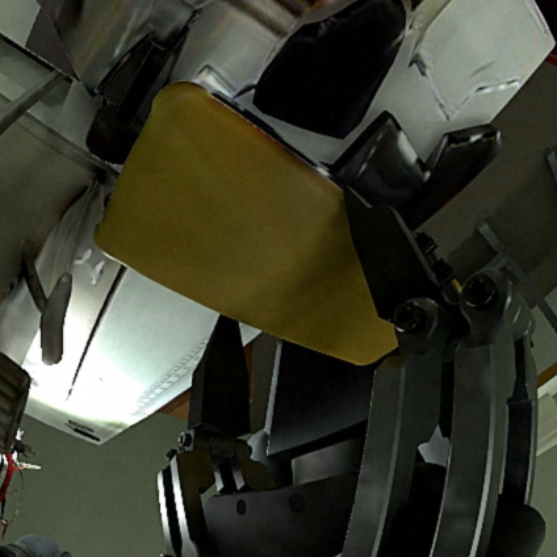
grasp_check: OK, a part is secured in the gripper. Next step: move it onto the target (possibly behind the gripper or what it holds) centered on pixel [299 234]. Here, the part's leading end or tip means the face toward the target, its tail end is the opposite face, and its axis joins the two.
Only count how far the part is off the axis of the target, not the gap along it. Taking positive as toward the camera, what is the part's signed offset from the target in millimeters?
+6.9 mm

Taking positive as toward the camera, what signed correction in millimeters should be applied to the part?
-6.9 mm

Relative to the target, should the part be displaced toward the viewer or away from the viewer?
Away from the viewer
